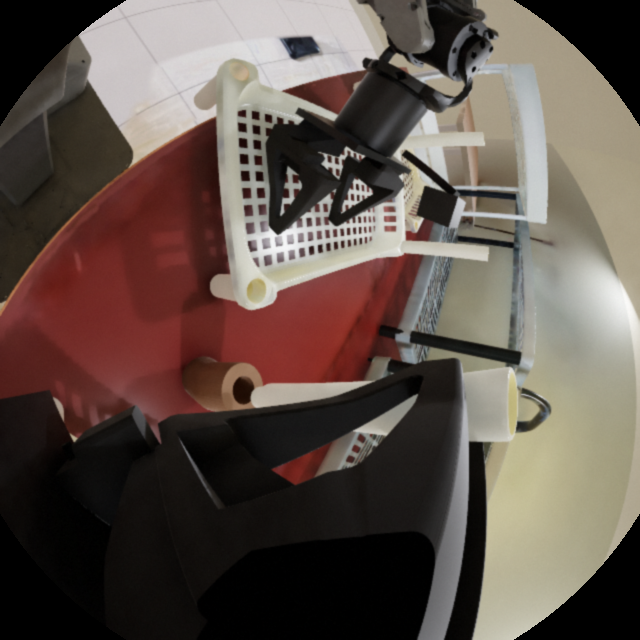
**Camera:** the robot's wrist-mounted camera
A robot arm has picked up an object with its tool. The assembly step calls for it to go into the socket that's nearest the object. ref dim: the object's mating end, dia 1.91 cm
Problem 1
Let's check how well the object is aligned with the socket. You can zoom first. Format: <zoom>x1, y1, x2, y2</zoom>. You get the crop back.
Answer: <zoom>190, 330, 330, 470</zoom>
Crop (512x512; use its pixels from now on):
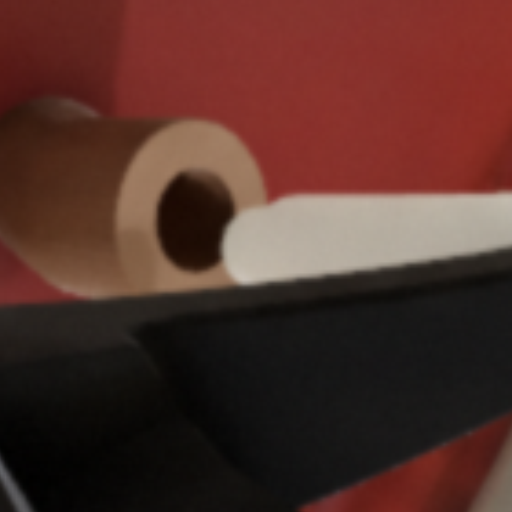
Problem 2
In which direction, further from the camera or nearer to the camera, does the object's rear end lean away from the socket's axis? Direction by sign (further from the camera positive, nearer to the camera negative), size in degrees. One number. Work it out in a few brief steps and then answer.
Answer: If it were straight, the object would be seen about 45° from end-on
It's seen about 26° from end-on
Its rear end leans 45 - 26 = 19° nearer to the camera, so its leading end points further from the camera
Answer: -19
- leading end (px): (259, 248)
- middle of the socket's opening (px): (197, 220)
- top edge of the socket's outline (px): (202, 168)
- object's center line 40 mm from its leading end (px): (381, 262)
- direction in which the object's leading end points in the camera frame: [-0.63, 0.20, 0.75]
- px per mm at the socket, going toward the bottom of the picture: 5.1
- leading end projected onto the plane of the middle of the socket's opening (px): (193, 239)
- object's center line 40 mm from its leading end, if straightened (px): (444, 267)
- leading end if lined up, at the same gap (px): (263, 228)
